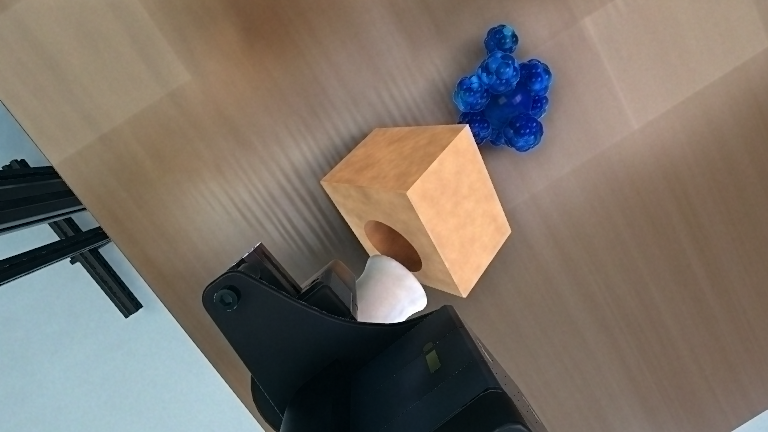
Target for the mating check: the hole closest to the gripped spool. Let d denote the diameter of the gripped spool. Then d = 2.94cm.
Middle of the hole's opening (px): [392, 246]
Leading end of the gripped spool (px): [397, 281]
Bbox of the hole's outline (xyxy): [364, 220, 422, 271]
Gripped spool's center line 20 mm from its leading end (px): [365, 317]
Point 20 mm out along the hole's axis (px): [361, 282]
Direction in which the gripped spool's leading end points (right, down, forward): [0.62, -0.61, 0.50]
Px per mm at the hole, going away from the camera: 0.9
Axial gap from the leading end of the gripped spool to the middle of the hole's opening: 10 mm
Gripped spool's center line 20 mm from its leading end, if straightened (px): [366, 320]
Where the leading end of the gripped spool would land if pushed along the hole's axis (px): [411, 263]

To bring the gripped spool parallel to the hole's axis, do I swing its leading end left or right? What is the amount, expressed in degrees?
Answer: Left, 2.8°

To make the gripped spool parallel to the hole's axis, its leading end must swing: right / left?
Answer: Left

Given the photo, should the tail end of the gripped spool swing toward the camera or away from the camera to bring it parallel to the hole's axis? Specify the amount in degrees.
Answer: Away, 4.8°

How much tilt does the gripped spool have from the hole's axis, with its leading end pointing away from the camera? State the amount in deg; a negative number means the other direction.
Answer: 4.8

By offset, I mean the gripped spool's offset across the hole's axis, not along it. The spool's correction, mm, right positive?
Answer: -11 mm

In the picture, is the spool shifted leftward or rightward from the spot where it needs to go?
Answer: It's shifted rightward.
